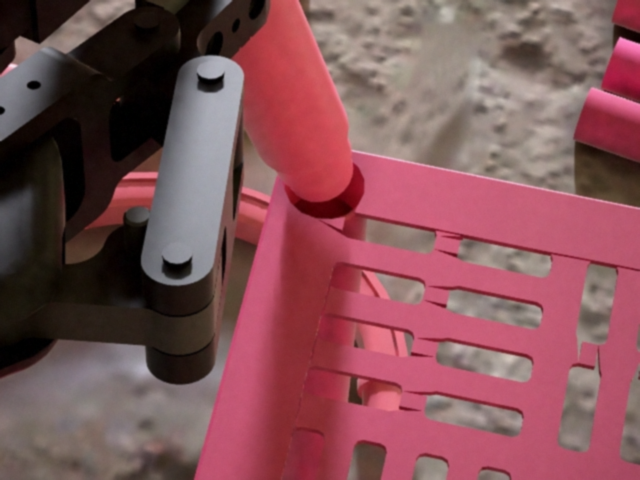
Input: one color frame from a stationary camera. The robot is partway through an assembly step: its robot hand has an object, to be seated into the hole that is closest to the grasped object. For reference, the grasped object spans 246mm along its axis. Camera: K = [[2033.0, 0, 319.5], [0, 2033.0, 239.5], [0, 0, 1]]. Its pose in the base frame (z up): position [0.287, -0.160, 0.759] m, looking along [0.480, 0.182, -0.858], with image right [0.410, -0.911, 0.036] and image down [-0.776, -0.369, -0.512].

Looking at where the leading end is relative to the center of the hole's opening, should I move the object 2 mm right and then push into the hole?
No. Tilt the object's tail end 13 degrees right and 9 degrees to the far side, pivoting on its leading end. Then make that move, and slide it straight in.

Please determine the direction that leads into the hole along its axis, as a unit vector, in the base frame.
[0.00, 0.00, -1.00]

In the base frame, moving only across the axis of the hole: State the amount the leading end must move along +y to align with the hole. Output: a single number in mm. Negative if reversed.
-2

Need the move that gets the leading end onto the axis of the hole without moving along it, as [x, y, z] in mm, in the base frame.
[-0.3, -1.7, 0.0]
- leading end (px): (319, 171)
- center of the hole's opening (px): (324, 185)
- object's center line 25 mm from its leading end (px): (300, 130)
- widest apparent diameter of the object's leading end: 68 px
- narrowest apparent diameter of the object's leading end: 60 px
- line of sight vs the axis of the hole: 32 degrees
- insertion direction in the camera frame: [-0.04, 0.51, 0.86]
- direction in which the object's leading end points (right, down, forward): [0.20, 0.38, 0.90]
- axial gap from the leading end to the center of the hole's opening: 5 mm
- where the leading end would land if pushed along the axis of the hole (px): (319, 182)
